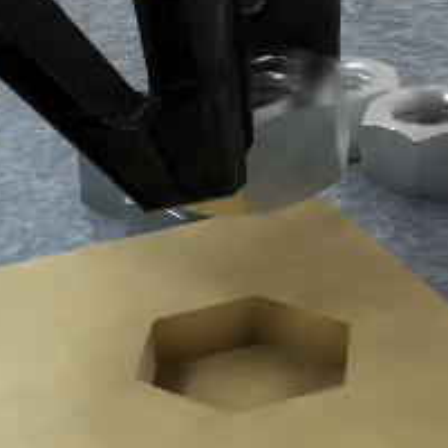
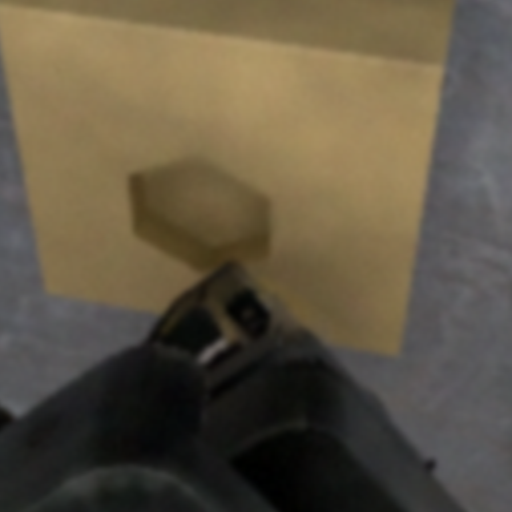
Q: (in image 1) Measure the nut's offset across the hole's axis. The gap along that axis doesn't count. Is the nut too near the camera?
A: No

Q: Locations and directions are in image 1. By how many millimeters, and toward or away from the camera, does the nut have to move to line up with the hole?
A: 18.1 mm toward the camera.

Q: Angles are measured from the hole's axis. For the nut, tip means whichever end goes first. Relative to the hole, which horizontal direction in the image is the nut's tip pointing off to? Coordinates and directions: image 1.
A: Right

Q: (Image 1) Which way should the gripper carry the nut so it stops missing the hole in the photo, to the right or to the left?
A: It should carry it to the left.

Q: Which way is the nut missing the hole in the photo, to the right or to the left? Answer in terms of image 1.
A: It's missing it to the right.

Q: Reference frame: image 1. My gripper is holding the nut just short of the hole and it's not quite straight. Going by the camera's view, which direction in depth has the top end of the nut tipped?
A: Toward the camera

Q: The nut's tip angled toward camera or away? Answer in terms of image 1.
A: away
